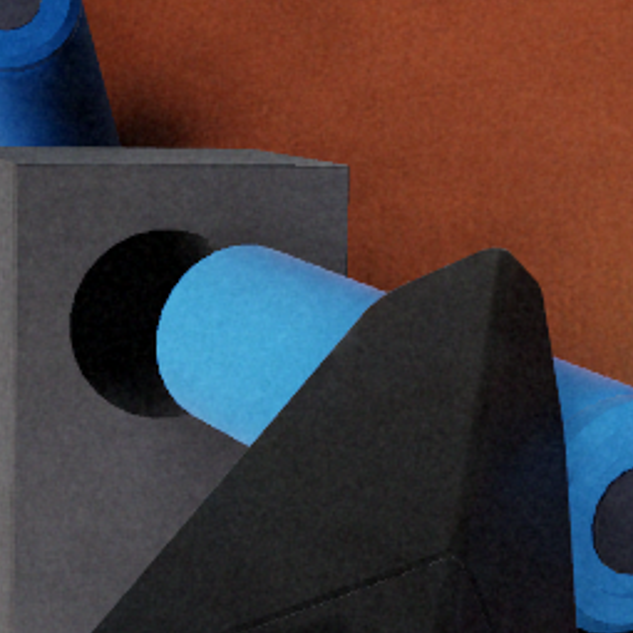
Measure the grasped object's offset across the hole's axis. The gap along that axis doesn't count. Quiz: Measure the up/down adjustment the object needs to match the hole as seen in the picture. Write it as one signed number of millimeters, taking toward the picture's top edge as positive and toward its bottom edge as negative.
-1 mm
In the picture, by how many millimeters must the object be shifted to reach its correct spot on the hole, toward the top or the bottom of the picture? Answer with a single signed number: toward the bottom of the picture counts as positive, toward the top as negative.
+1 mm
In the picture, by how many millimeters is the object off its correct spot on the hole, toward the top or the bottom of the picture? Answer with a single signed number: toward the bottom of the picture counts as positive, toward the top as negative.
-1 mm
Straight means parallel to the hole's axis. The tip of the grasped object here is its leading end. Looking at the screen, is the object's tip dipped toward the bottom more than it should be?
No
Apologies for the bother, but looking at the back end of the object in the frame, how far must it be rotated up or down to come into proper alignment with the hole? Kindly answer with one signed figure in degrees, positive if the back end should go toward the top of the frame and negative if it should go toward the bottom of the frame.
+6°
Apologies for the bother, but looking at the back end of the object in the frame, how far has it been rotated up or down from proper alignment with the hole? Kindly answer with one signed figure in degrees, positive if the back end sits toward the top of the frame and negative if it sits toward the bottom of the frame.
-6°
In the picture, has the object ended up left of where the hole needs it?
No
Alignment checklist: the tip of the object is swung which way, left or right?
left
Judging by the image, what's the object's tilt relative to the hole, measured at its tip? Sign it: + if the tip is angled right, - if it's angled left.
-13°
